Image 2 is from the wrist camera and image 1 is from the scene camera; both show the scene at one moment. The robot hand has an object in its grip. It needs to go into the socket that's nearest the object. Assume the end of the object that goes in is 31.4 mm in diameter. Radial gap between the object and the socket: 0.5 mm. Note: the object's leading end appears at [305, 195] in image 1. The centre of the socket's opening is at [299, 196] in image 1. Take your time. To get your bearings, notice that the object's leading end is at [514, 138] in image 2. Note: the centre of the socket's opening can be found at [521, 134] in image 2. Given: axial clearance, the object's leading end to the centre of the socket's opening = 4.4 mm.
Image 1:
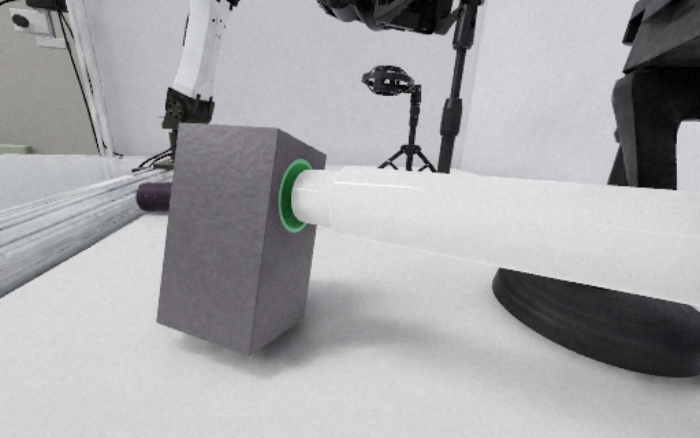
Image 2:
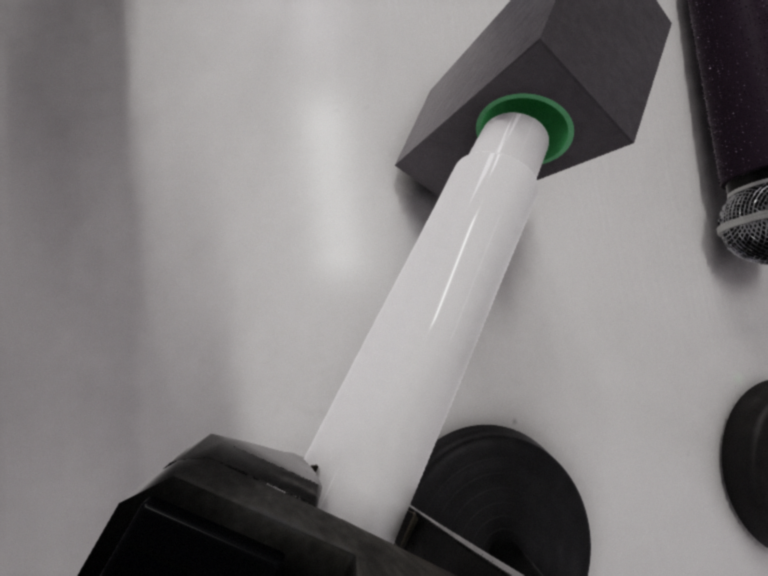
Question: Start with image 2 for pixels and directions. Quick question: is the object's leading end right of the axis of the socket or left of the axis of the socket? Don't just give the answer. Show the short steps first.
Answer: Leading end at [514, 138], socket at [521, 134]
Gap along the axis ≈ 4.4 mm
Pushed straight in, it lands at [518, 129]
Its miss has a component of 4.7 px left
Scale that way ≈ 2.67 px/mm
Offset = 4.7 / 2.67 = 1.8 mm
Answer: Left
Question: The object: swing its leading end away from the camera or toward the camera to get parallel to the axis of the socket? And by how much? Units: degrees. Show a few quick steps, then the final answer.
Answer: If it were straight, the object would be seen about 49° from end-on
It's seen about 47° from end-on
Its tail end leans 49 - 47 = 2° toward the camera, so its leading end points away from the camera
Answer: Toward, 2 degrees
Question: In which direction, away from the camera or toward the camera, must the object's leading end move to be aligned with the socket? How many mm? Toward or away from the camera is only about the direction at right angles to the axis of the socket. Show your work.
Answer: Image 2: leading end at [514, 138], socket at [521, 134]
Image 1: leading end at [305, 195], socket at [299, 196]
Let g be the gap along the axis, d the offset away from image 2's camera, and s the offset to the right in image 2
s ≈ -1.7 mm
In image 2 it looks 2.0 mm out along the axis: 0.74 g + 0.67 d + 0.01 s = 2.0
In image 1 it looks -0.6 mm across the axis (down is positive): 0.84 d - 0.55 s = -0.6
Solving: g = 4.4 mm, d = -1.8 mm
Answer: Away, 1.8 mm
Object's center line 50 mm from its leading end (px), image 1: [408, 209]
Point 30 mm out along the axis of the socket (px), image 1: [356, 204]
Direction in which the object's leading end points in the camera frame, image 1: [-0.92, -0.15, 0.37]
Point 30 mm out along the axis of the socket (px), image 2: [495, 199]
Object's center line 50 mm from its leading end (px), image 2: [462, 249]
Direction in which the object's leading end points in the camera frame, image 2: [0.45, -0.87, 0.20]
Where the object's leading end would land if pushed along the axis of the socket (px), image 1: [297, 194]
